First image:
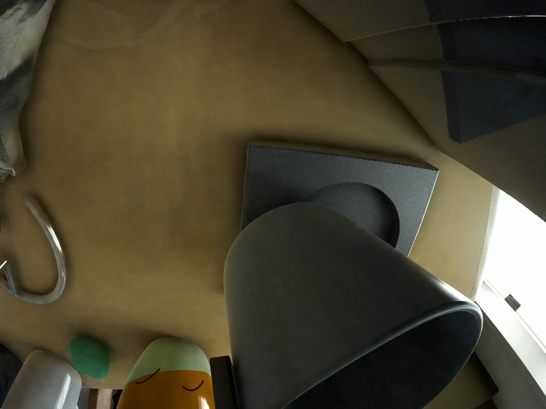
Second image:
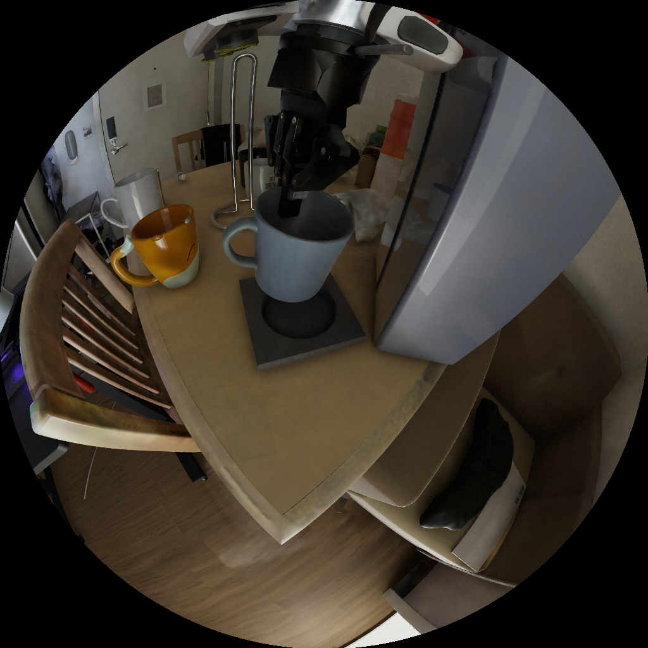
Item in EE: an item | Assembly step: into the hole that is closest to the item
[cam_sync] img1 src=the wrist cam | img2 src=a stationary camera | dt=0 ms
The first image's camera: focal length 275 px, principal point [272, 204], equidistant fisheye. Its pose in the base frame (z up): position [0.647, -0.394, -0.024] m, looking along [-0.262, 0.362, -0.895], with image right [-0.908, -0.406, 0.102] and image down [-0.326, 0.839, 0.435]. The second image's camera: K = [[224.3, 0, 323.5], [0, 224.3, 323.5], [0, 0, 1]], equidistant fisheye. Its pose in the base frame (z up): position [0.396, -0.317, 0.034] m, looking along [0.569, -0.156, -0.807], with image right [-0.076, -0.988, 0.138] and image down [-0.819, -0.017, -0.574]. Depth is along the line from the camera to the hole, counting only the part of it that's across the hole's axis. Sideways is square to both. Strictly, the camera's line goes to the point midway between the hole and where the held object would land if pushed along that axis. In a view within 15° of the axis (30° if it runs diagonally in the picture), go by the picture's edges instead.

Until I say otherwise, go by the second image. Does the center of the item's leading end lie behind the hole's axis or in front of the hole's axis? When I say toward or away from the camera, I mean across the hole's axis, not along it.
Behind

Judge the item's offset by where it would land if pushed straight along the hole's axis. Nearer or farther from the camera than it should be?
farther

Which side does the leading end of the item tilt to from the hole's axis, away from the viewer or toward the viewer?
Away
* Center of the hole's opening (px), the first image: [340, 244]
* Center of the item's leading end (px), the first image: [295, 268]
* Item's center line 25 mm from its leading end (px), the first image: [312, 296]
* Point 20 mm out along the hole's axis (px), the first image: [350, 264]
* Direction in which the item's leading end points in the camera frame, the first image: [-0.26, -0.35, 0.90]
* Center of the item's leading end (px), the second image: [289, 274]
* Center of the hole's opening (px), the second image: [299, 306]
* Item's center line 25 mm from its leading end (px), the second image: [293, 258]
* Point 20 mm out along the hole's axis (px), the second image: [300, 294]
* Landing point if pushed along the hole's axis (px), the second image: [288, 286]
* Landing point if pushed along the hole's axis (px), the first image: [289, 247]

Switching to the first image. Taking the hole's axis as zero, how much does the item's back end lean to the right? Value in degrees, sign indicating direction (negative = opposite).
+10.3

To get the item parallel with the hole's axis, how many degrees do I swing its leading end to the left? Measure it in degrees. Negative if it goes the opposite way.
-10.3

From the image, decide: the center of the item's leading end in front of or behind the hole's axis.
In front

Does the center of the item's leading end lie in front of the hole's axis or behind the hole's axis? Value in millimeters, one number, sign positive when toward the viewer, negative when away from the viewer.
+13.3
